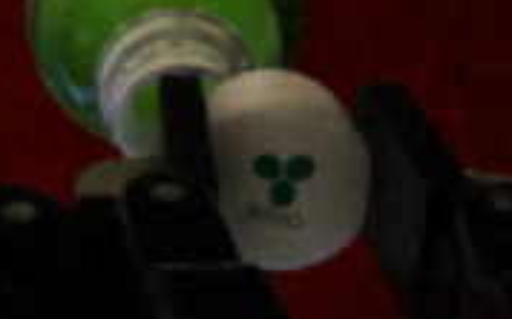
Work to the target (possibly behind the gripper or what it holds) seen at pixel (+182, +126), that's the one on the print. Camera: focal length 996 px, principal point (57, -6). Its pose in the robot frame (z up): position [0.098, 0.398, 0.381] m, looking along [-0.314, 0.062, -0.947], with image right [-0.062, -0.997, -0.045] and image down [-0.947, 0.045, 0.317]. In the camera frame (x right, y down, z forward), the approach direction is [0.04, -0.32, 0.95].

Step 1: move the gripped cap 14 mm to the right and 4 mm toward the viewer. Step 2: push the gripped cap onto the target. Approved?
No. That move goes the wrong way. Tilt the gripped cap's back end 6 degrees away from the viewer, pivoting on its leading end. Shift the gripped cap 14 mm to the left and 4 mm toward the viewer. Then guide it straight on.

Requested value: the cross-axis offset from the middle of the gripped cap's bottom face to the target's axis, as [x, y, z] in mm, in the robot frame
[0.9, 14.3, 0.0]

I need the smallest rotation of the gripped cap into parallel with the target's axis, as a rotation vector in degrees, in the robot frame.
[0, -6, 0]

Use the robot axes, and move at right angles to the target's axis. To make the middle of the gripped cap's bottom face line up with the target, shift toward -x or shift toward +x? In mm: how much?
1 mm +x

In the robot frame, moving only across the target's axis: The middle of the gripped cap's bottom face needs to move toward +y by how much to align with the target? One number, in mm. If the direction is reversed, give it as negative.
+14

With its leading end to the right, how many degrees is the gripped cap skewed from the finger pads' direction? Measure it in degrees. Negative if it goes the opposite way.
0
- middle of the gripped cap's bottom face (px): (266, 148)
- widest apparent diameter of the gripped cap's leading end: 172 px
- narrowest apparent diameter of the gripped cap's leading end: 158 px
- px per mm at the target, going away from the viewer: 4.9
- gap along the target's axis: 8 mm
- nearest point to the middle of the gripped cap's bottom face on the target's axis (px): (185, 146)
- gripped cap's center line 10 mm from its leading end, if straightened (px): (275, 176)
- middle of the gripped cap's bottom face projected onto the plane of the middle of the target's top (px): (259, 128)
